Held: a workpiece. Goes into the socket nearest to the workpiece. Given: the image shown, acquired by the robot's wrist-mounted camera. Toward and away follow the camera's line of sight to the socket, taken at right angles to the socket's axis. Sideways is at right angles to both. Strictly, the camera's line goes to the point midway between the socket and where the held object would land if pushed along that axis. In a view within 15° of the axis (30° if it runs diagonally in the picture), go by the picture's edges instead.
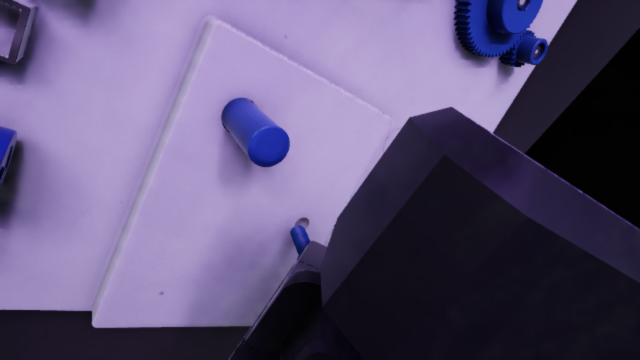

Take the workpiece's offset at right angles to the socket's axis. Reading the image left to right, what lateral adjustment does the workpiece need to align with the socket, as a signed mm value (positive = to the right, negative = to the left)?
+4 mm
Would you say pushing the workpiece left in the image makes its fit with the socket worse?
Yes
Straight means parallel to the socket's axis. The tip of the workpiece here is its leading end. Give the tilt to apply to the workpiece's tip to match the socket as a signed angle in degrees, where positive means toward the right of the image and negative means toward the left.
-9°
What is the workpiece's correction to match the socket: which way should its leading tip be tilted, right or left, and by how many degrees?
Left, 9 degrees
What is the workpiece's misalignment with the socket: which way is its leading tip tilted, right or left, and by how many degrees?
Right, 9 degrees
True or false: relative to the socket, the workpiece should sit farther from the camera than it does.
True
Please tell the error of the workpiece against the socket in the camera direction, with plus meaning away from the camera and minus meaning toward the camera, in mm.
-5 mm
